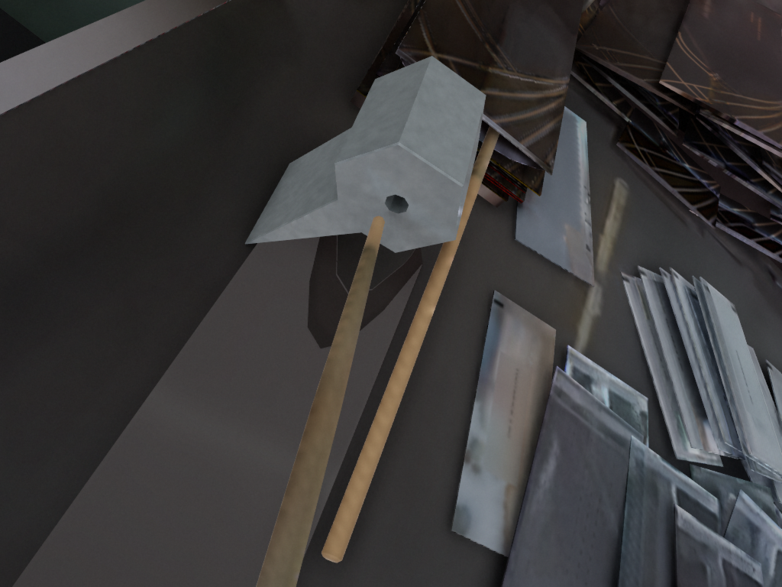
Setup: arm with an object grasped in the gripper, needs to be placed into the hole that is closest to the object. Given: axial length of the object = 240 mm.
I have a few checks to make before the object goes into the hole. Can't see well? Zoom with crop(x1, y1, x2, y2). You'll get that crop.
crop(300, 170, 470, 340)
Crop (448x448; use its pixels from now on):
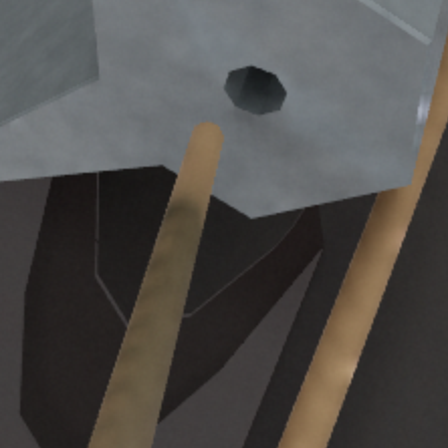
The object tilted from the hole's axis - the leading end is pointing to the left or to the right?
left
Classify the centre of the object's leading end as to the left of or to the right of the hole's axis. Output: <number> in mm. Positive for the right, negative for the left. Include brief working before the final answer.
Leading end at (209, 130), hole at (255, 90)
Gap along the axis ≈ 6.9 mm
Pushed straight in, it lands at (226, 83)
Its miss has a component of 29.3 px to the left
Scale that way ≈ 10.28 px/mm
Offset = 29.3 / 10.28 = 2.9 mm
=> -2.9
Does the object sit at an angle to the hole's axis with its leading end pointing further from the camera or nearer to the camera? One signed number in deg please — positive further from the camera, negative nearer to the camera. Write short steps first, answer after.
If it were straight, the object would be seen about 46° from end-on
It's seen about 33° from end-on
Its rear end leans 46 - 33 = 13° nearer to the camera, so its leading end points further from the camera
=> 13
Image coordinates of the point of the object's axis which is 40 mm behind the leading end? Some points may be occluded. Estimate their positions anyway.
(128, 413)
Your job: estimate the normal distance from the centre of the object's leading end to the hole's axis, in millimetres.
2.9 mm
